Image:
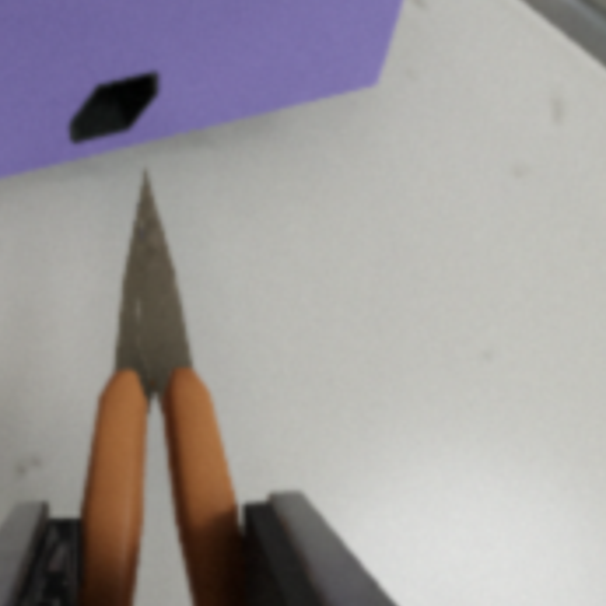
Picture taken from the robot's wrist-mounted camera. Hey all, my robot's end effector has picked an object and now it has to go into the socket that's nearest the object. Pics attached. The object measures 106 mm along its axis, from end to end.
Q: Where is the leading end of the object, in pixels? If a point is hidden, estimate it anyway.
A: [144, 170]
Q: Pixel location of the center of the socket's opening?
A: [113, 108]
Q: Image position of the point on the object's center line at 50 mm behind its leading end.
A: [162, 571]
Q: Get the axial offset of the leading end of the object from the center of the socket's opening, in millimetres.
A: 12.5 mm
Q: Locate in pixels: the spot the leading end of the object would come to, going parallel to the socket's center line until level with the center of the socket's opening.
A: [117, 97]
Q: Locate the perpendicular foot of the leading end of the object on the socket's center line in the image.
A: [140, 181]
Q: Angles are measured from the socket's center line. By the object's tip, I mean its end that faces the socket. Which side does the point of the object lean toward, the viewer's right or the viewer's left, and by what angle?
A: The viewer's right, 17°
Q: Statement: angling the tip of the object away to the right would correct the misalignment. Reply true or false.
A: false
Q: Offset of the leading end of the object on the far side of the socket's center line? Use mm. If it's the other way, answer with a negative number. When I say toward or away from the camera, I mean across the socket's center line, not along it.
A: -1.3
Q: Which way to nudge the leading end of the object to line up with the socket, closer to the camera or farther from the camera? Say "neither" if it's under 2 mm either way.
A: neither
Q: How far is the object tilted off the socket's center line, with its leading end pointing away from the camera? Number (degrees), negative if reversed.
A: -8
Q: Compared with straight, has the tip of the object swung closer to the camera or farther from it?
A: closer
